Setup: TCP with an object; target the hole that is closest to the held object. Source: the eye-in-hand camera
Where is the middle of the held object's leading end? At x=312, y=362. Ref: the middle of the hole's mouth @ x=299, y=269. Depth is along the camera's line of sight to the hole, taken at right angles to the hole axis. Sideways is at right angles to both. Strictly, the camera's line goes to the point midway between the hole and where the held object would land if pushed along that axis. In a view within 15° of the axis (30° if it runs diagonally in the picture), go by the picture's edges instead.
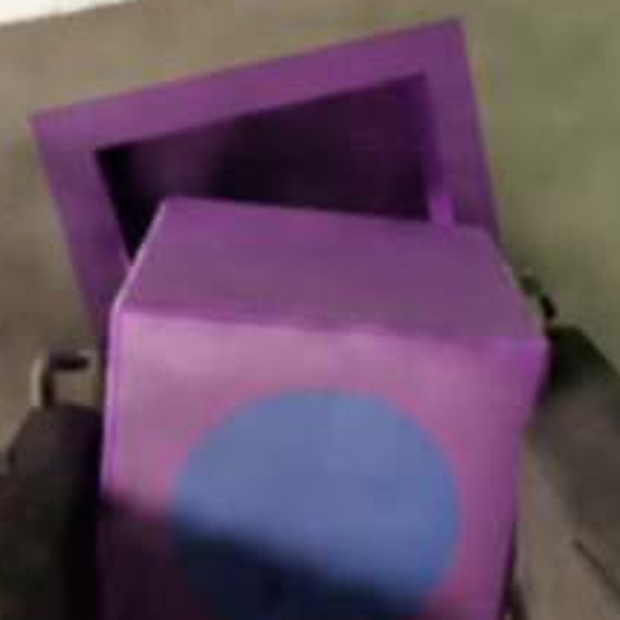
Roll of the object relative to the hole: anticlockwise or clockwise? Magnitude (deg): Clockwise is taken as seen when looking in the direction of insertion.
17.3° clockwise
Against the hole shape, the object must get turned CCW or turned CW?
CCW
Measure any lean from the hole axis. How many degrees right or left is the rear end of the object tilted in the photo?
9.0° left.
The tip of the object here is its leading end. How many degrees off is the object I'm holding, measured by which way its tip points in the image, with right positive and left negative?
9.0°
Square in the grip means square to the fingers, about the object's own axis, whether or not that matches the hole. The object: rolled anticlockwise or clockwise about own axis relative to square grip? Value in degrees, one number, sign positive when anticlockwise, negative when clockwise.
-9.2
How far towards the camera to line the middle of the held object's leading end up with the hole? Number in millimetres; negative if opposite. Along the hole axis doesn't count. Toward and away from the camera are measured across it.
3.2
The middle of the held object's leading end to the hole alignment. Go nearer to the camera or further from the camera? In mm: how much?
3.2 mm nearer
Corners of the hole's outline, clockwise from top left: x=90, y=148, x=430, y=74, x=481, y=374, x=172, y=458
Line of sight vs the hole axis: 18.6°
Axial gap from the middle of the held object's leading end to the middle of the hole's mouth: 9.6 mm
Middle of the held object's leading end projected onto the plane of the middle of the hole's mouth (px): x=291, y=318
